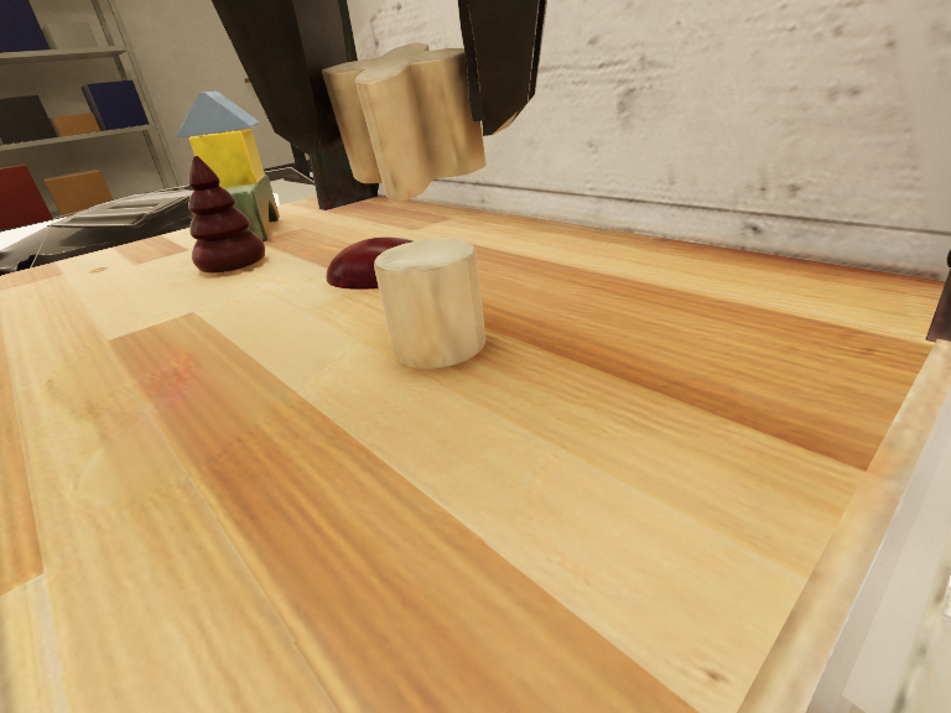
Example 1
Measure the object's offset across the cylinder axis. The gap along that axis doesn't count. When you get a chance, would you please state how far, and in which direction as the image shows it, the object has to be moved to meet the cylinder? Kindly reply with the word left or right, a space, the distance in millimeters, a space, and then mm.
left 2 mm
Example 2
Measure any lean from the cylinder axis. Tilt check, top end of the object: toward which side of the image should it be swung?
Right
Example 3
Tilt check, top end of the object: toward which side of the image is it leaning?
Left
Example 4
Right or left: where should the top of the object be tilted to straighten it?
right
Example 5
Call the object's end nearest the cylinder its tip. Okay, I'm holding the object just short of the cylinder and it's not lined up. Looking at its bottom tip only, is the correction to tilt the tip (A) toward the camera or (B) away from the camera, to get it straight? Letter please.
A
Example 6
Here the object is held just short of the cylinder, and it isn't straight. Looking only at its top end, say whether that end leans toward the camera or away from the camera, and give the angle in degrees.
Toward the camera, 12°
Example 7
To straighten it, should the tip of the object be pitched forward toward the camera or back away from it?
The tip should be pitched forward toward the camera.
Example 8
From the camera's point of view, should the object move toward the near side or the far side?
Toward the far side.
